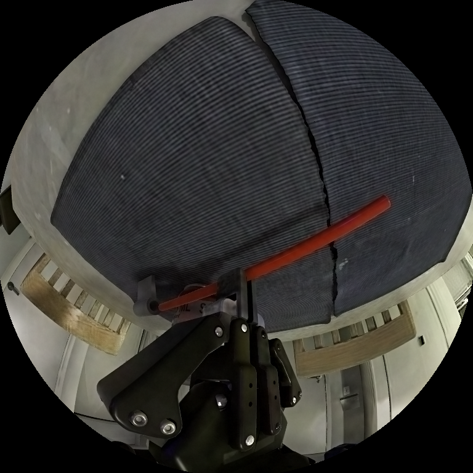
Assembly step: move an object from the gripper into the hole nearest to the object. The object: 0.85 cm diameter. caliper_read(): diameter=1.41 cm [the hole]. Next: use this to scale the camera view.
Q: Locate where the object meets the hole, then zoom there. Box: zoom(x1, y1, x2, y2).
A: zoom(110, 260, 210, 360)
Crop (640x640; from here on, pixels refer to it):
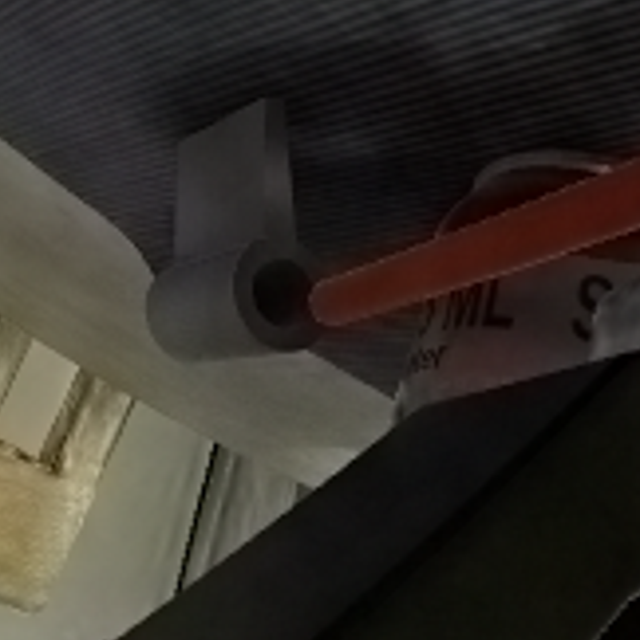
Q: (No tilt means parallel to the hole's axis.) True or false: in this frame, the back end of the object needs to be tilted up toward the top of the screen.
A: False
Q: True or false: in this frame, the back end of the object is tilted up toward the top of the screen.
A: True
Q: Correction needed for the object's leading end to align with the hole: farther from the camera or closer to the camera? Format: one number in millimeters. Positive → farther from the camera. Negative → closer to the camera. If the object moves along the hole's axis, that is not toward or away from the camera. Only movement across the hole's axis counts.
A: 0.9
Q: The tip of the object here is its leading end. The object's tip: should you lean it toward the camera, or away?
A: toward
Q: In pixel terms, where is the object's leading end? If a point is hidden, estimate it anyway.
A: (328, 303)
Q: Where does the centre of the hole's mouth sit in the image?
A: (284, 293)
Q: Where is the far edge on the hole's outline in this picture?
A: (312, 287)
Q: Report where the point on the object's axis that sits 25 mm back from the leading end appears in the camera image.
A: (399, 280)
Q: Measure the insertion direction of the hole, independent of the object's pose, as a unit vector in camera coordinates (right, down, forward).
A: [-0.82, 0.41, 0.40]
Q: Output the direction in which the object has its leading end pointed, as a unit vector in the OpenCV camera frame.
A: [-0.78, 0.46, 0.43]
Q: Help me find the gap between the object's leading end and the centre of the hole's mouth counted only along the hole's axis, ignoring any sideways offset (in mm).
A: 16.3
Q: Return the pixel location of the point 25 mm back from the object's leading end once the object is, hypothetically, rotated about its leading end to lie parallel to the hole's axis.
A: (407, 286)
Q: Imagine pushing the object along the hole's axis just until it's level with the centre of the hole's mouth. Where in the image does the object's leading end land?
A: (285, 313)
